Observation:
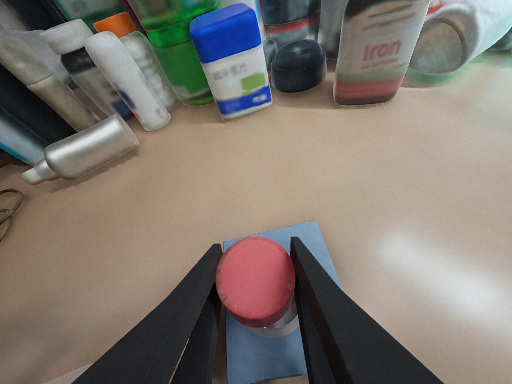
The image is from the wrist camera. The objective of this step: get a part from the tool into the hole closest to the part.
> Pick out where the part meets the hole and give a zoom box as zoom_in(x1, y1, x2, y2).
zoom_in(180, 220, 330, 370)
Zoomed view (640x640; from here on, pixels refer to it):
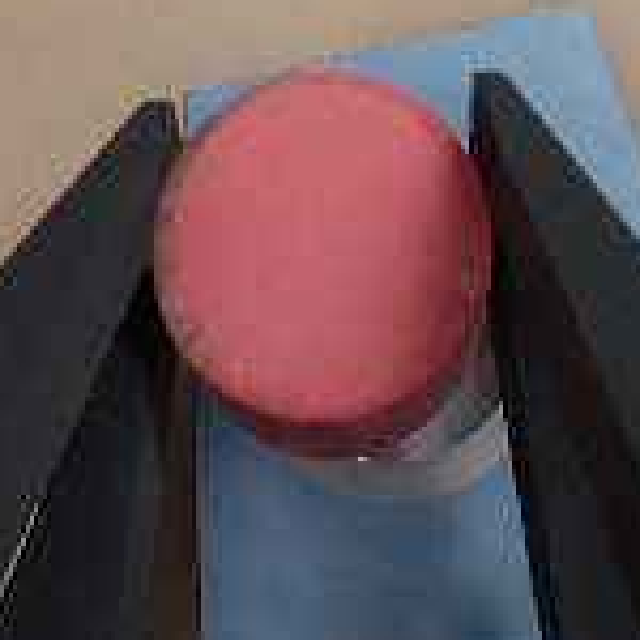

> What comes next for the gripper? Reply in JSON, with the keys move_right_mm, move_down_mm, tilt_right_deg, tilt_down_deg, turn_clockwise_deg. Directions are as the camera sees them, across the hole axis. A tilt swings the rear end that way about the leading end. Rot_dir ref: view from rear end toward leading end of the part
{"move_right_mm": 3.2, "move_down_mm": -1.0, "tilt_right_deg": -9, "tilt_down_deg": 4, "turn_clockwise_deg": 0}

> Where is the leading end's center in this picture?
(331, 276)

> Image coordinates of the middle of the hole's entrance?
(385, 293)

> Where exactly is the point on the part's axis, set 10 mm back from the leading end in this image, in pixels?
(324, 246)

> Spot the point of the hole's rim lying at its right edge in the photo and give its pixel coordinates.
(527, 286)

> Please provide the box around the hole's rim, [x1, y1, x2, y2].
[252, 154, 528, 463]

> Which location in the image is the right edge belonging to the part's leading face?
(484, 275)

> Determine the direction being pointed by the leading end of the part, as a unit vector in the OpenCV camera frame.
[0.08, 0.66, 0.75]

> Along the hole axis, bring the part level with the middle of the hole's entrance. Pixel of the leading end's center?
(360, 303)

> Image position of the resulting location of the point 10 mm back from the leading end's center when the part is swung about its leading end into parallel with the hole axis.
(308, 254)

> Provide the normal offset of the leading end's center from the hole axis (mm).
3.4 mm

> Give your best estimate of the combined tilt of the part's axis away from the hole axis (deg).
10 degrees
